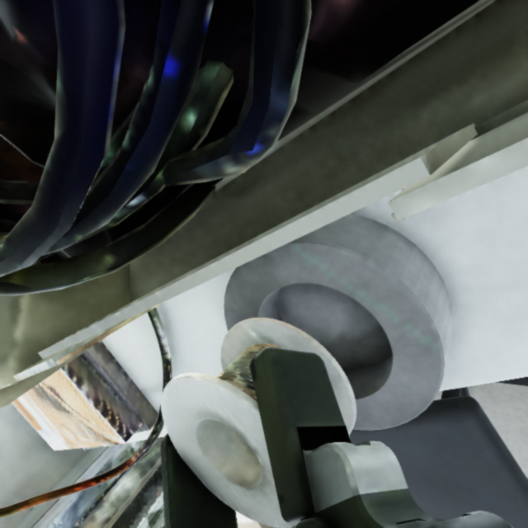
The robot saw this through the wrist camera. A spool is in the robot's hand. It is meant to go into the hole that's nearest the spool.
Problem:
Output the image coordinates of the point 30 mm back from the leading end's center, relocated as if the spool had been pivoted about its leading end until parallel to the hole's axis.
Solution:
(237, 458)

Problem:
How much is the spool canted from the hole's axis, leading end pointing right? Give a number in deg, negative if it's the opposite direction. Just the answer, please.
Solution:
5.6

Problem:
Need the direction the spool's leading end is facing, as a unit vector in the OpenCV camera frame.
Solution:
[0.54, -0.40, 0.74]

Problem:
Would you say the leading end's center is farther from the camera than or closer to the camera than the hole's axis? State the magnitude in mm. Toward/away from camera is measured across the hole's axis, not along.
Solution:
farther, 4.5 mm

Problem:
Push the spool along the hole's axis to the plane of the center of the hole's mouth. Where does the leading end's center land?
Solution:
(307, 346)

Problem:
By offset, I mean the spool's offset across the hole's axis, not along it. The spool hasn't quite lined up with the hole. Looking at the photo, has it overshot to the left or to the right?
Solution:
It has overshot to the left.

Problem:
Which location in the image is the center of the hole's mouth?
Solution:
(319, 344)

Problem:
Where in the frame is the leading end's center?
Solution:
(283, 383)
